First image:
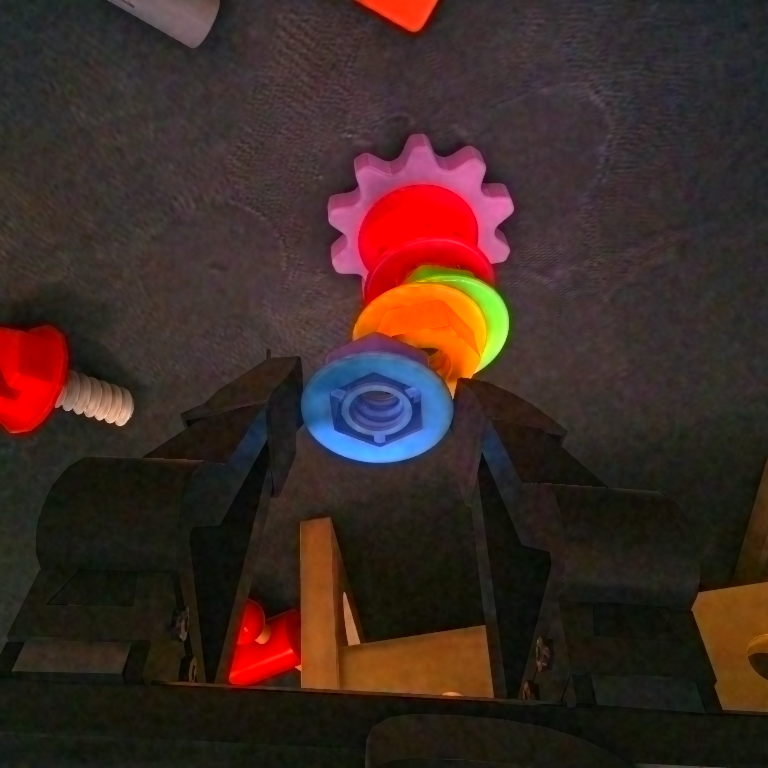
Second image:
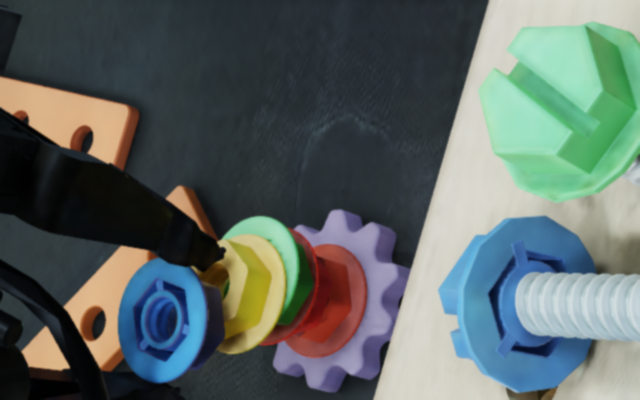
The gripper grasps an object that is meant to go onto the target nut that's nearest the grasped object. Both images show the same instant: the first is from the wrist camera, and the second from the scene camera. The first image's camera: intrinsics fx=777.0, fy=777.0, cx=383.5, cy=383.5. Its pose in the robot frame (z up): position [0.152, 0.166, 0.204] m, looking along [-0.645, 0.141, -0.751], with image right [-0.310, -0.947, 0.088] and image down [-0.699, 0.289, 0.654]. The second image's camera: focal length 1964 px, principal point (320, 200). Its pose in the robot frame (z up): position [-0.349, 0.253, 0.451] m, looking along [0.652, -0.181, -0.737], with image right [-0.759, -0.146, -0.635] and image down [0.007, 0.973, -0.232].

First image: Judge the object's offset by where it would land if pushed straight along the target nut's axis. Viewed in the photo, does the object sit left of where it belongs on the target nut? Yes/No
Yes
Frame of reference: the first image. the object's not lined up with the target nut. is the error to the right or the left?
to the left
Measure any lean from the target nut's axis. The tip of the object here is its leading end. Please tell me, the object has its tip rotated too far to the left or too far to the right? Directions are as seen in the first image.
Too far to the right.
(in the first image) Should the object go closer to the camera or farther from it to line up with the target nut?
Farther
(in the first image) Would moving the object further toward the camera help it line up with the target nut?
No
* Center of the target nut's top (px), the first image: (426, 369)
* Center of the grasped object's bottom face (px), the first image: (378, 375)
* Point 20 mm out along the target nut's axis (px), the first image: (437, 427)
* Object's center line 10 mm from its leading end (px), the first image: (377, 404)
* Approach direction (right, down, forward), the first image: [-0.09, -0.65, 0.75]
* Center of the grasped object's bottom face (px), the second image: (192, 322)
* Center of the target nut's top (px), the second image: (212, 285)
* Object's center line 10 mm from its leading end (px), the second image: (166, 320)
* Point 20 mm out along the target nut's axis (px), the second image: (162, 270)
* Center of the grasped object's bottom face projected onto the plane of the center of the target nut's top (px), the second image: (196, 323)
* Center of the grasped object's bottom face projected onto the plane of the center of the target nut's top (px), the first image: (378, 371)
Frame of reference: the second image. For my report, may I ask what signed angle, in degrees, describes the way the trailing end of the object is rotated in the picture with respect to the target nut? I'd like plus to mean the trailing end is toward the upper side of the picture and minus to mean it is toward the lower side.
-7°
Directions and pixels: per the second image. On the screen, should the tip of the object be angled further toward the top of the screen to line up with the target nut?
No
